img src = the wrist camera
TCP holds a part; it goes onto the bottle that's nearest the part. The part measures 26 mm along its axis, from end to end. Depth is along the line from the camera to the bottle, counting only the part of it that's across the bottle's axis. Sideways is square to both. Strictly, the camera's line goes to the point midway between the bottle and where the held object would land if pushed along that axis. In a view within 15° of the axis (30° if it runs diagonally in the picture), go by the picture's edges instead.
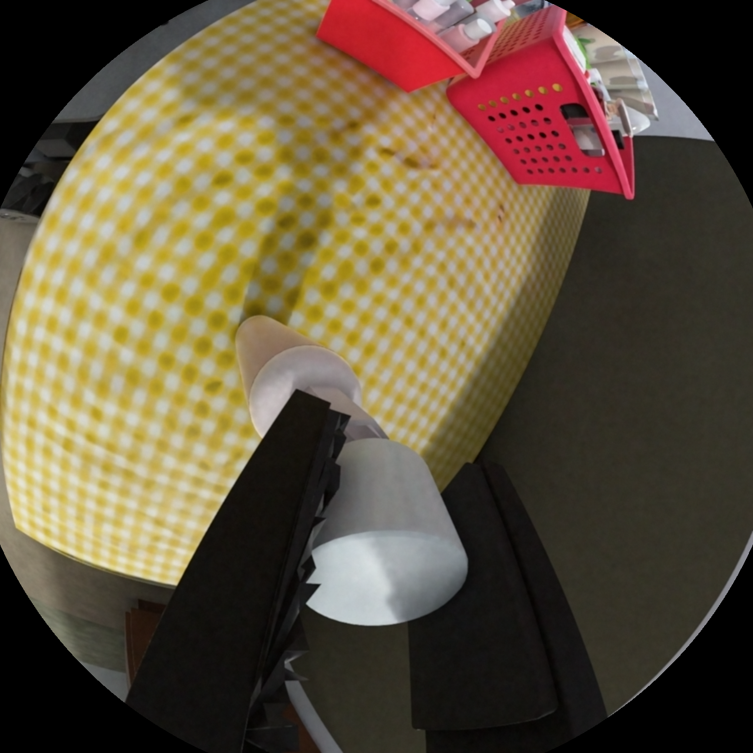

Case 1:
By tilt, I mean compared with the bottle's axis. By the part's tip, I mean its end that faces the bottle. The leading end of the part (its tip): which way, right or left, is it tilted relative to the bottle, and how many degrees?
Right, 20°
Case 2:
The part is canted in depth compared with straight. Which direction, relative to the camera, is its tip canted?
Away from the camera
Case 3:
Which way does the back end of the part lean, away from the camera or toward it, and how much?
Toward the camera, 21 degrees.
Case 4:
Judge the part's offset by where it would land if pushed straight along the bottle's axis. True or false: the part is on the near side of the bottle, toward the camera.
False
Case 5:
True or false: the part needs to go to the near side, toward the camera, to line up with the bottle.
True
